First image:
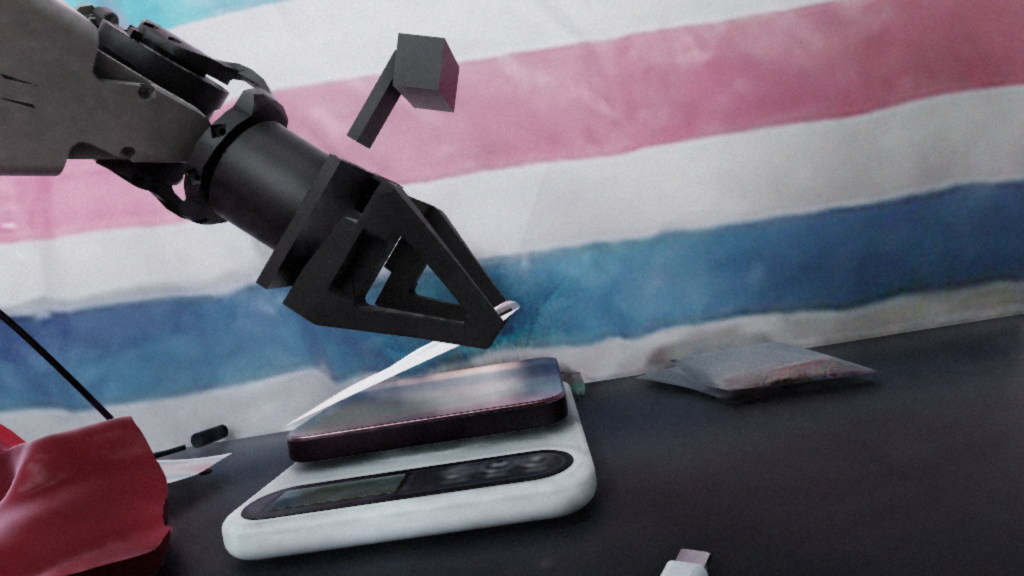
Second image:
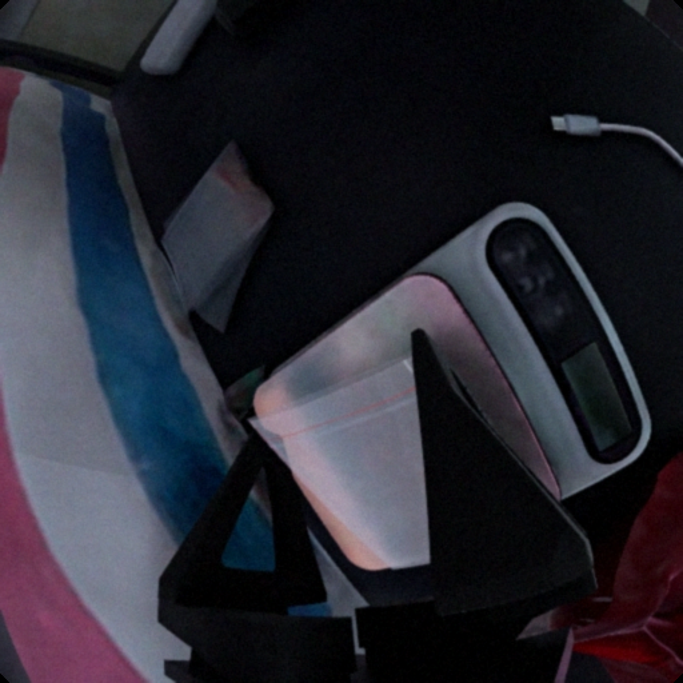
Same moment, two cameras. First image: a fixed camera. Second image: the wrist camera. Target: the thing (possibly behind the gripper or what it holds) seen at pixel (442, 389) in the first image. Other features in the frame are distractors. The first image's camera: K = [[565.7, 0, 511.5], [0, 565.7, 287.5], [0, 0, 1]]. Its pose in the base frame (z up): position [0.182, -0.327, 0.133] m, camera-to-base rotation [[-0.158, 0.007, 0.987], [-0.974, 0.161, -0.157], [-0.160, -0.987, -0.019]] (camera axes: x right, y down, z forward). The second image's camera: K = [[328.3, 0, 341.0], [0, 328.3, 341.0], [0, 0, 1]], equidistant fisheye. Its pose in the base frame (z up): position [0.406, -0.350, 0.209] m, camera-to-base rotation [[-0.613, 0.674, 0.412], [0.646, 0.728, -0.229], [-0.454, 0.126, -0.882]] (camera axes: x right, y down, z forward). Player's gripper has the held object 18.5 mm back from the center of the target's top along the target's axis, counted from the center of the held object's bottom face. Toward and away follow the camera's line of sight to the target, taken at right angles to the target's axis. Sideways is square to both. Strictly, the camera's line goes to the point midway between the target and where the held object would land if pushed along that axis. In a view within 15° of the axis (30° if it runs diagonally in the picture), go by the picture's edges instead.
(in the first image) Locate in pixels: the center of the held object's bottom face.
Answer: [416, 360]

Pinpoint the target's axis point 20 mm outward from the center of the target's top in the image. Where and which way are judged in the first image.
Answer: [436, 352]

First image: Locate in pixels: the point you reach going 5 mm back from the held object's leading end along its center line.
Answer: [412, 351]

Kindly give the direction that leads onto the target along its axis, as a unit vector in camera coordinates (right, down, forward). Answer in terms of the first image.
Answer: [0.16, 0.99, 0.02]

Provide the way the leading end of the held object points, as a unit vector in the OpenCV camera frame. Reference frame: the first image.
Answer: [0.43, 0.90, 0.01]

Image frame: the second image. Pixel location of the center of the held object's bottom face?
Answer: [402, 488]

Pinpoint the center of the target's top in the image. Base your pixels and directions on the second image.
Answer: [390, 457]

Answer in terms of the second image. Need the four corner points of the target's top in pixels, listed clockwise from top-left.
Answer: [244, 394], [430, 257], [569, 512], [357, 574]

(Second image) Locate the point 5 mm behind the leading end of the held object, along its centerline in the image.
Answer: [400, 497]

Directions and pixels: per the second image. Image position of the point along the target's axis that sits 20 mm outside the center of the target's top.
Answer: [374, 477]

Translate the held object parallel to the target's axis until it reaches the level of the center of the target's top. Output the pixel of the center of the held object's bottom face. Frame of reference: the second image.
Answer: [414, 467]

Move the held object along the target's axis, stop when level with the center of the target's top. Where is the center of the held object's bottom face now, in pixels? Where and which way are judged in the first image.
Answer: [422, 395]

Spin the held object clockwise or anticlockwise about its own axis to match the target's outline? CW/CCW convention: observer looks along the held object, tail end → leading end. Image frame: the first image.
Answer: anticlockwise

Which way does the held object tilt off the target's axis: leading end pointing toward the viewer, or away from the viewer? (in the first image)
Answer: toward

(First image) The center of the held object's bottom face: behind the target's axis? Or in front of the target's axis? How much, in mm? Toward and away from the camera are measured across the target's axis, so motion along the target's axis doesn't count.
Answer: 5.7 mm in front

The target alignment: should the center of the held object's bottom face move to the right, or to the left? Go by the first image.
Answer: right

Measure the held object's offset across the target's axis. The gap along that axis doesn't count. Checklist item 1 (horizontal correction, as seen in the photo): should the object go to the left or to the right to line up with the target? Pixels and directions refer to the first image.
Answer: Right

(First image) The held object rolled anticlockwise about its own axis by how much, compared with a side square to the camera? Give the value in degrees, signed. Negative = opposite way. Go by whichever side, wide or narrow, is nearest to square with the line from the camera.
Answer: -17

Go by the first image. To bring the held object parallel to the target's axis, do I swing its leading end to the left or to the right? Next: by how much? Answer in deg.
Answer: 16 degrees left

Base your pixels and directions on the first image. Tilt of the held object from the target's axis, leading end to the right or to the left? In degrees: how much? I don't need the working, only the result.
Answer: 16 degrees right
